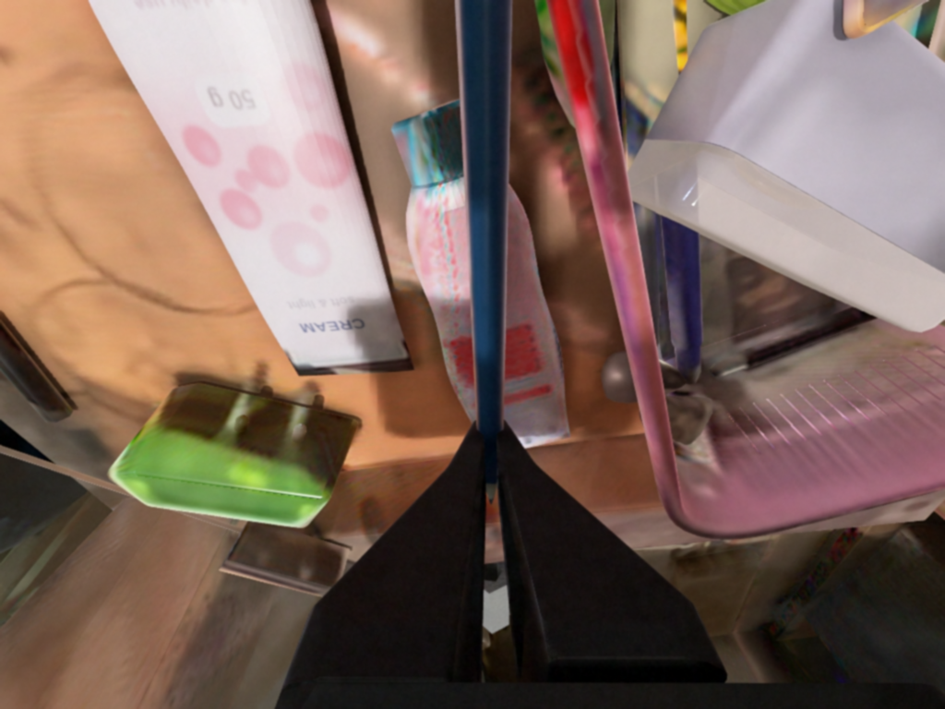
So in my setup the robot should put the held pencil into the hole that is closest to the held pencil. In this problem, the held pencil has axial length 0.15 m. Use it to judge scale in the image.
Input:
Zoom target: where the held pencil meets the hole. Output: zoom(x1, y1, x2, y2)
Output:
zoom(380, 420, 580, 620)
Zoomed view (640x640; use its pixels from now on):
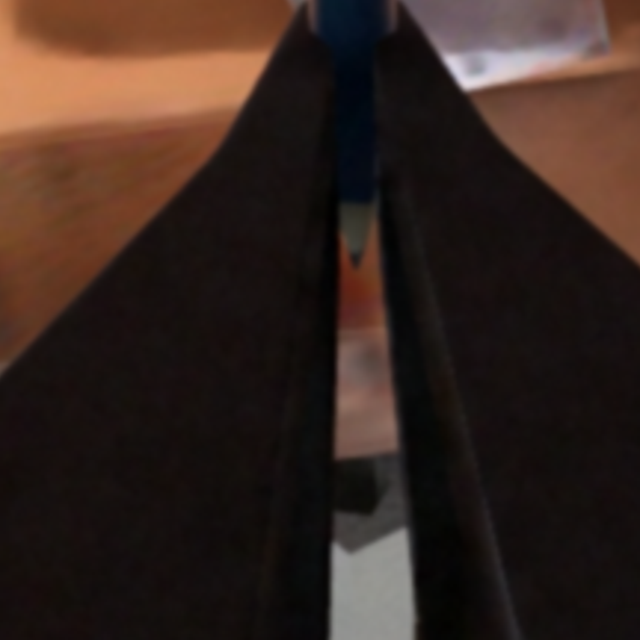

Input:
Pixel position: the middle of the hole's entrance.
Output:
(355, 481)

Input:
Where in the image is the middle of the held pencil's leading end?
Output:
(356, 266)

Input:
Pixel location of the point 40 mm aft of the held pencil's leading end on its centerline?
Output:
(352, 45)

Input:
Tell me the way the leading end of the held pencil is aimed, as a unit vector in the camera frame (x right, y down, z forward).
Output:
[0.04, 0.79, 0.61]

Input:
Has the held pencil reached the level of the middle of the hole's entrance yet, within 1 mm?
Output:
no

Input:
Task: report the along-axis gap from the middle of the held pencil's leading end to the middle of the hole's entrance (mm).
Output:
54.3 mm

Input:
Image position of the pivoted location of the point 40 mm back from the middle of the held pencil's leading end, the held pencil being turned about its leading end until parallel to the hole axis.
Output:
(343, 20)

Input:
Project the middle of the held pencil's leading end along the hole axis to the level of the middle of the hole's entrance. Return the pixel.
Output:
(367, 493)

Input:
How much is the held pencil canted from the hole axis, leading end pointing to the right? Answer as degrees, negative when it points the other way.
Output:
-1

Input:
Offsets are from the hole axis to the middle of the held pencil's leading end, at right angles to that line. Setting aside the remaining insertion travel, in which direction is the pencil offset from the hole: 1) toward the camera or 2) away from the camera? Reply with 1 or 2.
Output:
1

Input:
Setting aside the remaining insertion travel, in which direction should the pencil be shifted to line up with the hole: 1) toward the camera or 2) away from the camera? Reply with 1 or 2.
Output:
2

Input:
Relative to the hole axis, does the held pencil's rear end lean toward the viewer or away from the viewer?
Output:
toward
